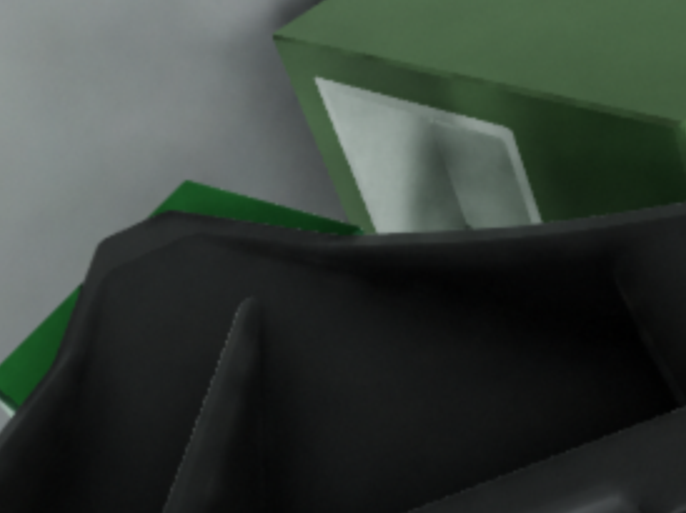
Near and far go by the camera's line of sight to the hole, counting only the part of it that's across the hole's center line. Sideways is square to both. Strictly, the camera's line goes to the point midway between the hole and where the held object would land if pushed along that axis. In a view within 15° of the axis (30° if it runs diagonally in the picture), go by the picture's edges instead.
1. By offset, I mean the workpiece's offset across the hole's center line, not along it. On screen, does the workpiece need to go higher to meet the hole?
No
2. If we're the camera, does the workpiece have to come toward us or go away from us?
away from us
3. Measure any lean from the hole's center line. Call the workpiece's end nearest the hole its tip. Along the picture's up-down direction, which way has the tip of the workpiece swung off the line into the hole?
Upward
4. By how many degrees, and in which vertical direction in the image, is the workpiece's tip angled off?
10° up
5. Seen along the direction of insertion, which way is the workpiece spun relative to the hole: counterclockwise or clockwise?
It's spun counterclockwise.
